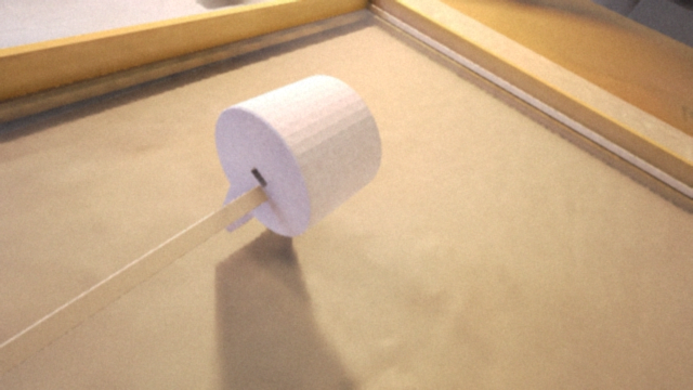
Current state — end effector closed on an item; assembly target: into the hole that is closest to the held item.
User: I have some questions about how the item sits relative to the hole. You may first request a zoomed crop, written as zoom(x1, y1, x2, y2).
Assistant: zoom(170, 150, 280, 260)
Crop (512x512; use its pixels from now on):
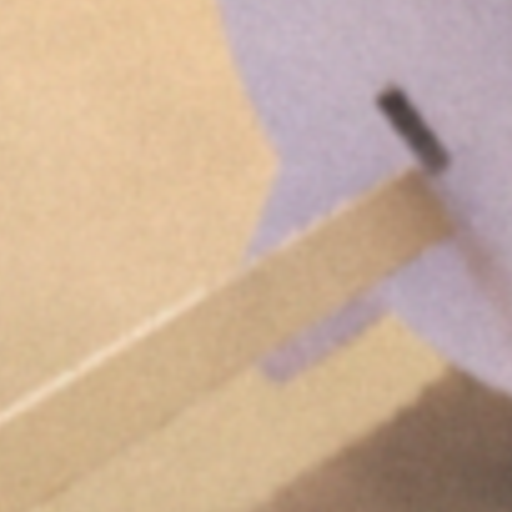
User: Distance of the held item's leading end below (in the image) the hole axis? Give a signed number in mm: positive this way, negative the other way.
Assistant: +5
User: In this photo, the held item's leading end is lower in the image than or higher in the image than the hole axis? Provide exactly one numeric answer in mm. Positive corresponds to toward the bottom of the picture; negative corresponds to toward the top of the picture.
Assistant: +5
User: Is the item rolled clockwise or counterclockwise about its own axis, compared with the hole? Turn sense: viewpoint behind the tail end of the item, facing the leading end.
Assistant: clockwise
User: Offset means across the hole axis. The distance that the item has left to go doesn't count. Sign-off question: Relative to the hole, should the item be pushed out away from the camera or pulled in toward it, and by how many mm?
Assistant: In toward the camera, 3 mm
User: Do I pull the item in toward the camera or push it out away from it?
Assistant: Pull it in toward the camera, 3 mm.
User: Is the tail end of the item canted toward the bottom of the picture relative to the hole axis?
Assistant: yes
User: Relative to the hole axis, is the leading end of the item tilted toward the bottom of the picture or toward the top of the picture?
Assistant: up
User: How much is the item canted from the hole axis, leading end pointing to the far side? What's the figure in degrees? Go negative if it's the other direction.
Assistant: -6
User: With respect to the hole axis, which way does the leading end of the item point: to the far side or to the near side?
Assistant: near side
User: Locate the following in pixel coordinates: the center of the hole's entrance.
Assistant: (413,130)
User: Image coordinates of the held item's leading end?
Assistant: (429,199)
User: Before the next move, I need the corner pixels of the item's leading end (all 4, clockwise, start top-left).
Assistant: (399,169), (412,161), (460,229), (445,236)
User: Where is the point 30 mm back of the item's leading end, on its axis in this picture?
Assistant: (47,453)
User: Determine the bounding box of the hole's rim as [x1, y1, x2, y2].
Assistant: [374, 76, 453, 182]
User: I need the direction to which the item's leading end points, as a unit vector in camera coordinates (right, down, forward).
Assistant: [0.66, -0.53, 0.53]
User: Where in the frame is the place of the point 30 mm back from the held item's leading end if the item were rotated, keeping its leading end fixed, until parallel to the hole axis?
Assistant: (42,432)
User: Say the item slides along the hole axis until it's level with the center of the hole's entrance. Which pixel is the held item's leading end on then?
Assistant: (434,196)
